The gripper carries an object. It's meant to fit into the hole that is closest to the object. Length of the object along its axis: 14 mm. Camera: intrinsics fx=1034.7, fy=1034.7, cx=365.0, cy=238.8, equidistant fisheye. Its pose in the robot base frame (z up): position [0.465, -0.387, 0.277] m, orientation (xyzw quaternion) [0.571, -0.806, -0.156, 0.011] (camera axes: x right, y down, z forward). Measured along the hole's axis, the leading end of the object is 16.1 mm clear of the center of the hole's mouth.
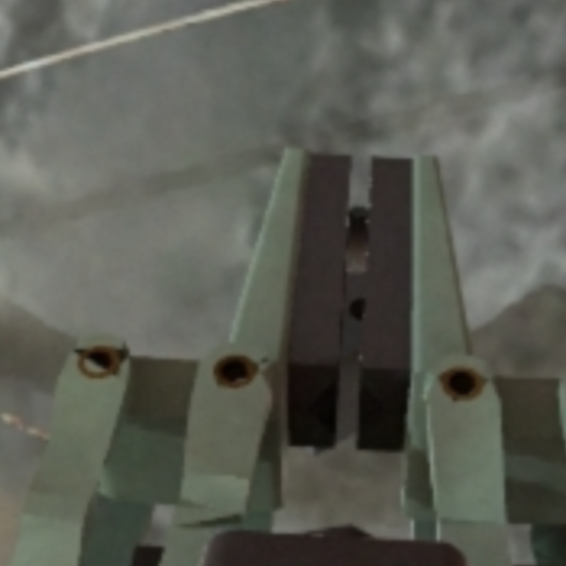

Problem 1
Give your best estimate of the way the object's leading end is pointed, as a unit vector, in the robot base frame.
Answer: [-0.81, 0.43, -0.40]
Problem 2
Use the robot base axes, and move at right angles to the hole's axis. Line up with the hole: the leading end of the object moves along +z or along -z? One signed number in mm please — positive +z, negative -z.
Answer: -4.2
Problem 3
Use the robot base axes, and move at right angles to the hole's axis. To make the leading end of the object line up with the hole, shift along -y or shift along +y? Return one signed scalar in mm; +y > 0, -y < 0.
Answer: -2.8
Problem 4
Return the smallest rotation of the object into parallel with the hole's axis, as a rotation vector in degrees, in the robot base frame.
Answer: [0, -1, -1]
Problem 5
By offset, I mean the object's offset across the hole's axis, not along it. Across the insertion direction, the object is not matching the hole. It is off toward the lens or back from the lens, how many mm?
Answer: Toward the lens, 4.2 mm.
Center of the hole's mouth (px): (365, 309)
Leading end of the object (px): (355, 265)
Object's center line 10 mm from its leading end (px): (358, 225)
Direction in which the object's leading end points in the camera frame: [-0.05, 0.76, 0.65]
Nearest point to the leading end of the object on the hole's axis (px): (371, 252)
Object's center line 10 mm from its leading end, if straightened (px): (359, 226)
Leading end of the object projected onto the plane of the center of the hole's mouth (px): (350, 322)
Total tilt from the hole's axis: 1°
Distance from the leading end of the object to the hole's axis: 5.1 mm
